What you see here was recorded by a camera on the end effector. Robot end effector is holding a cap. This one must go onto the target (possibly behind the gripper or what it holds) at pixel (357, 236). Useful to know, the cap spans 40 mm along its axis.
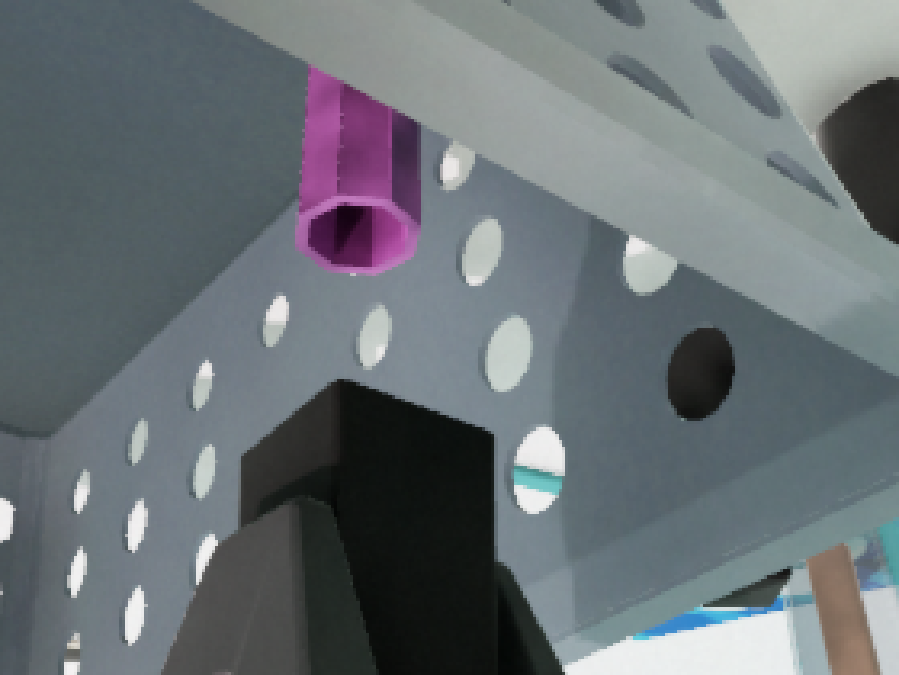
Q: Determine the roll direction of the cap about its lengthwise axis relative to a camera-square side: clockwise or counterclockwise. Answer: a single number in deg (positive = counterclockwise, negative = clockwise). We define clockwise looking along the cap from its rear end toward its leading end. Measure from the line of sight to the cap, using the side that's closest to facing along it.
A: -34
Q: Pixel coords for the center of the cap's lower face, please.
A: [366, 448]
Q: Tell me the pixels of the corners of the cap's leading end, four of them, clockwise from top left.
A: [233, 462], [338, 375], [500, 435], [389, 510]
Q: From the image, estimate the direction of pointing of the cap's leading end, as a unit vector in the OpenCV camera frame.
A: [-0.04, -0.76, 0.64]
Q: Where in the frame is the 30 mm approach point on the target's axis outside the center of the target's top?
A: [349, 466]
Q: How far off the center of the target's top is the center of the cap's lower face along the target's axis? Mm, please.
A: 27.9 mm
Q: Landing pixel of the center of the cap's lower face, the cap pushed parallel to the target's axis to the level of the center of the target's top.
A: [371, 237]
